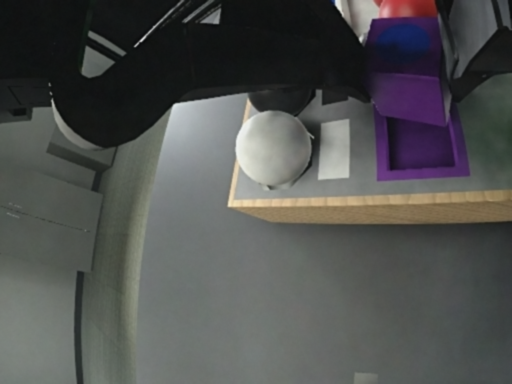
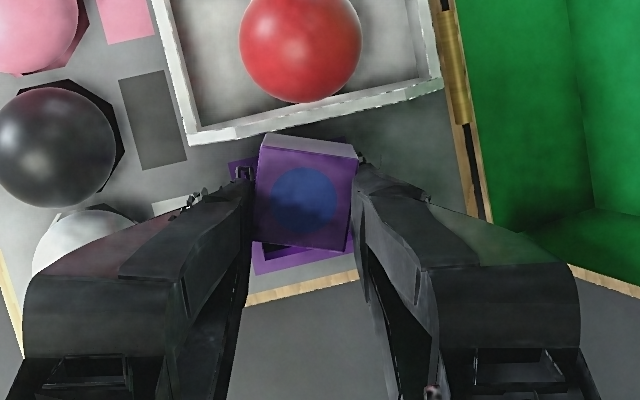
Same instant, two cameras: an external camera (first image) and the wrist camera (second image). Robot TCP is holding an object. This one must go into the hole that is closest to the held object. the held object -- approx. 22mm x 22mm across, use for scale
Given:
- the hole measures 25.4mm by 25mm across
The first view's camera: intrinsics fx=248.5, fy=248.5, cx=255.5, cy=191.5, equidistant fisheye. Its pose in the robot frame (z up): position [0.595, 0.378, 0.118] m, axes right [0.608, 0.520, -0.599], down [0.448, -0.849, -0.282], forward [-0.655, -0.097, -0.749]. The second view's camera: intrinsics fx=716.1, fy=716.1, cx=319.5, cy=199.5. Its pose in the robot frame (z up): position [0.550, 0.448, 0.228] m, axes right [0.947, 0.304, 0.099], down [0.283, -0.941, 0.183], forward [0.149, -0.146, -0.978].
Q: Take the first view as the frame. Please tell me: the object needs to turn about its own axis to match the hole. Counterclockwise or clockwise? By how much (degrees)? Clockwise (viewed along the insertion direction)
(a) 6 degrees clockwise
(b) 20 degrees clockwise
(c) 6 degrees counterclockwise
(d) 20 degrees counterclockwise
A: d

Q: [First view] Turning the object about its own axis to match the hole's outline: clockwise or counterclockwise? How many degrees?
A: Counterclockwise, 20 degrees

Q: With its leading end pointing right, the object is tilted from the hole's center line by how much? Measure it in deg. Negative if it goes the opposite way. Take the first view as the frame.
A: +5

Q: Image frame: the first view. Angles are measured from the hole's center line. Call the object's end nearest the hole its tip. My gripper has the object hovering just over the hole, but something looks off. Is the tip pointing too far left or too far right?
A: Too far right.

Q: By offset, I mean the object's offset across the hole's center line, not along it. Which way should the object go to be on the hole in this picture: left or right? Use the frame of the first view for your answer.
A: left

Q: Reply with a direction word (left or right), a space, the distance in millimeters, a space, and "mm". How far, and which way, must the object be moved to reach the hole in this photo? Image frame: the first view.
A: left 1.8 mm

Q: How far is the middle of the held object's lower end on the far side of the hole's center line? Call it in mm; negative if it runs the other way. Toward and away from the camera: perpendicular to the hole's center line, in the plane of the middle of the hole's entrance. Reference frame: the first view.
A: +8.7

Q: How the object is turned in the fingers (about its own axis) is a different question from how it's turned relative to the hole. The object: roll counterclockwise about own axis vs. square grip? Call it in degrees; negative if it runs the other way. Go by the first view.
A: -10
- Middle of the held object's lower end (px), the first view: x=418, y=91
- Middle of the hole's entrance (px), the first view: x=419, y=134
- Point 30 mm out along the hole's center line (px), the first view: x=409, y=75
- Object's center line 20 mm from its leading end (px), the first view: x=403, y=47
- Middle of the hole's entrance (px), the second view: x=299, y=207
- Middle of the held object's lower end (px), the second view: x=303, y=181
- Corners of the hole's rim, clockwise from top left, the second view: x=243, y=172, x=336, y=152, x=353, y=240, x=263, y=260
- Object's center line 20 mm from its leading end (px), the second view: x=303, y=198
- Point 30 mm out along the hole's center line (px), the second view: x=308, y=232
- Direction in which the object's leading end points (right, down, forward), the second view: [-0.02, -0.22, 0.97]
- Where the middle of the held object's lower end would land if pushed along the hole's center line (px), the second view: x=300, y=174
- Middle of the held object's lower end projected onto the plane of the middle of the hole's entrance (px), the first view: x=421, y=112

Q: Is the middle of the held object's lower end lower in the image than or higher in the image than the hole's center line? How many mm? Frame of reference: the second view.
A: Higher, 8.9 mm

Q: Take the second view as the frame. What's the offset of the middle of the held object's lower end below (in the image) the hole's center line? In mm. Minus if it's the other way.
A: -8.9
